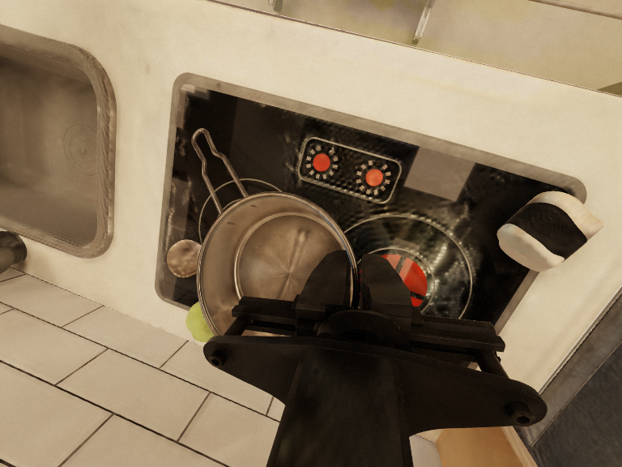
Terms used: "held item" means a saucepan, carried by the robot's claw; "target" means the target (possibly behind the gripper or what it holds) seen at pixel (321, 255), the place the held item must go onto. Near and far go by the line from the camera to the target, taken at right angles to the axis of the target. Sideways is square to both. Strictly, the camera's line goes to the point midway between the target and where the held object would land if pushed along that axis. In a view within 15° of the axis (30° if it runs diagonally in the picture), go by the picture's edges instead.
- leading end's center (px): (290, 272)
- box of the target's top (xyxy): [159, 79, 581, 407]
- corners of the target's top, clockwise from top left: (180, 79), (581, 190), (443, 407), (159, 295)
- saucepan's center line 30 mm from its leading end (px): (270, 280)
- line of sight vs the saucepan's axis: 23°
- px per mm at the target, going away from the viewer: 1.2
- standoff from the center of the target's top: 24.3 mm
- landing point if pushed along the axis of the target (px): (298, 260)
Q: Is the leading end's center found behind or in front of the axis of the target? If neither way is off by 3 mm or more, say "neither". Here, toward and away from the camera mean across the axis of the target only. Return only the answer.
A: behind
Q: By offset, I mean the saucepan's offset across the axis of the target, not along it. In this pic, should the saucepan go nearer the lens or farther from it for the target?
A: Nearer
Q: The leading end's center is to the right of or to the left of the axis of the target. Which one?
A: left
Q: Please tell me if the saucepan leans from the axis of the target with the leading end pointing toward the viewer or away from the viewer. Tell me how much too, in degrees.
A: away, 11°
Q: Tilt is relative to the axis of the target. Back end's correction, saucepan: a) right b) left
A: a
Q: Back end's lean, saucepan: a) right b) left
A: b
